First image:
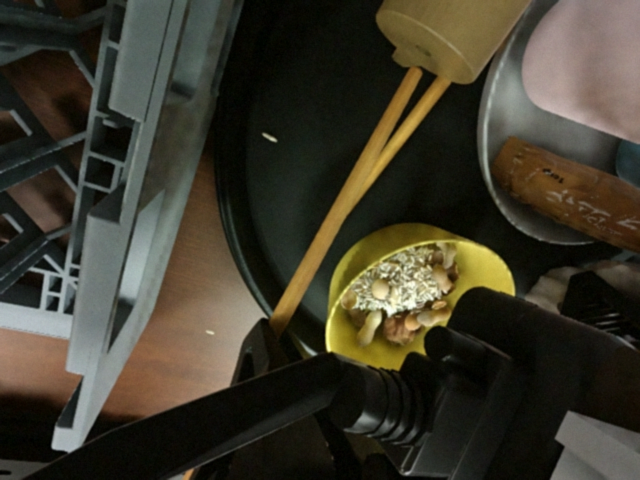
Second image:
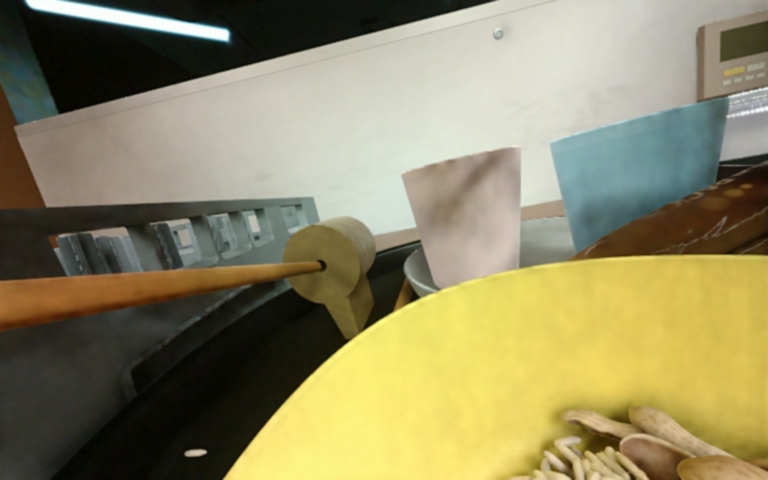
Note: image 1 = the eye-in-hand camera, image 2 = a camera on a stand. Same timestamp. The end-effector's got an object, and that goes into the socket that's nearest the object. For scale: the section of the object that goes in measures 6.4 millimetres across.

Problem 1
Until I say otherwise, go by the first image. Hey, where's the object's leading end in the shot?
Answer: [417, 69]

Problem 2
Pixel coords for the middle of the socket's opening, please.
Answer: [423, 50]

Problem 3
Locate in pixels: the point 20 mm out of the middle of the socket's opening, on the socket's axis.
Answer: [393, 97]

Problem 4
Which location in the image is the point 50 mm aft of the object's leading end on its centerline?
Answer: [356, 180]

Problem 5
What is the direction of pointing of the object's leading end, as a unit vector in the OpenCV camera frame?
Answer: [0.48, -0.87, -0.10]

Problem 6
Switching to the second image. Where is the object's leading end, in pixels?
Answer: [317, 266]

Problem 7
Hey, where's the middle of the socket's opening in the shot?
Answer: [320, 265]

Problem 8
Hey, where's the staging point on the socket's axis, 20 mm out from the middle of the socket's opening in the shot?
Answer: [303, 278]

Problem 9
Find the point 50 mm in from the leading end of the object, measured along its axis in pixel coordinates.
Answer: [247, 275]

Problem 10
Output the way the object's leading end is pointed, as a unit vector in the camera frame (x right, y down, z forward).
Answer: [0.22, 0.04, 0.97]

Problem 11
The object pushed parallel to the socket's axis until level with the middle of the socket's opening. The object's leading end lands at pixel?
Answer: [322, 263]

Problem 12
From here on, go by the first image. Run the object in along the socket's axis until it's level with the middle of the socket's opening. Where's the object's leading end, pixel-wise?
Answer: [427, 52]

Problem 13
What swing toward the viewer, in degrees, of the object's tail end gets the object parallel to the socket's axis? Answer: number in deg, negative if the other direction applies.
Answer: -14

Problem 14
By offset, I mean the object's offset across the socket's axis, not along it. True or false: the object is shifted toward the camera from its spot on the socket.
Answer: True

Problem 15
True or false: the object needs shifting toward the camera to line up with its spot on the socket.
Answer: False

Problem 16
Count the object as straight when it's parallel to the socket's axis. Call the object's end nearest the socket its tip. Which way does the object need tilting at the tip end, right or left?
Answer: Right

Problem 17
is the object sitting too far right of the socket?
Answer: yes

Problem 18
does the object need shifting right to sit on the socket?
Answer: no
